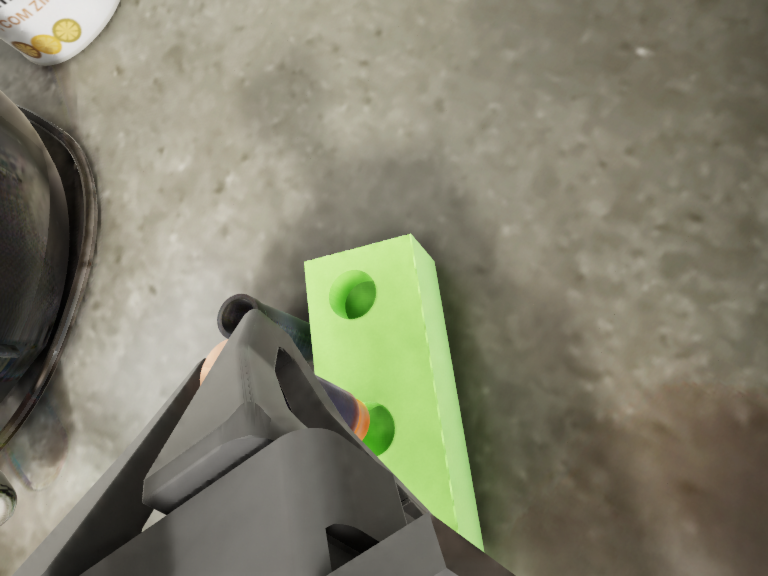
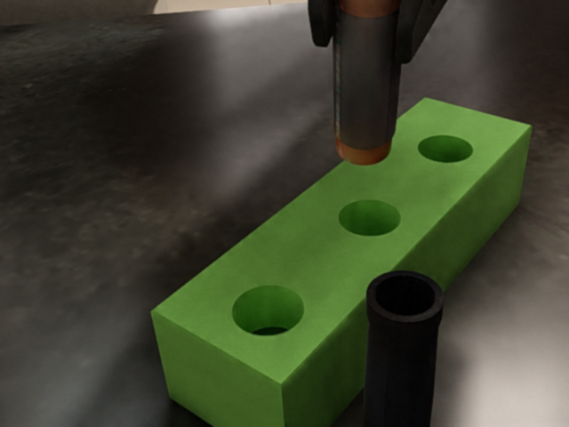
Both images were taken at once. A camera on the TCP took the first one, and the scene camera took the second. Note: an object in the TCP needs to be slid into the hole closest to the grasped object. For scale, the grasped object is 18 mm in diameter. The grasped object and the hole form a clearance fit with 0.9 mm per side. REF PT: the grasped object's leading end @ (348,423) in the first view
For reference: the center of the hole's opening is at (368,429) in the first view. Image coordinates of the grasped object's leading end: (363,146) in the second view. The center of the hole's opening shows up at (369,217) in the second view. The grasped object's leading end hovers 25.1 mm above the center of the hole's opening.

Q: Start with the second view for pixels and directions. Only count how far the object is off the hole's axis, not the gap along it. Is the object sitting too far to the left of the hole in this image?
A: Yes
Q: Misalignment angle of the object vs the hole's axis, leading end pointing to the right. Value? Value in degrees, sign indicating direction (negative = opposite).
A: -1
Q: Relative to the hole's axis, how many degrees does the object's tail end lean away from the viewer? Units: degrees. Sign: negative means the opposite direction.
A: -15
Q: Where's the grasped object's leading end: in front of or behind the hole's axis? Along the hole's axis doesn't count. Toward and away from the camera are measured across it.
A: behind
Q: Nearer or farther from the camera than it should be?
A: farther
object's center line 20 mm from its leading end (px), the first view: (312,407)
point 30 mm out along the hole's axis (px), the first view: (335,425)
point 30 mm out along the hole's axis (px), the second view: (371,134)
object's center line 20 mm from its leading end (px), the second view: (365,95)
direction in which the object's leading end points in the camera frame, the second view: [0.06, 0.64, 0.77]
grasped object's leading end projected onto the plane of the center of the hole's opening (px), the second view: (362,215)
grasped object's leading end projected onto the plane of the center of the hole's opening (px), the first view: (375,427)
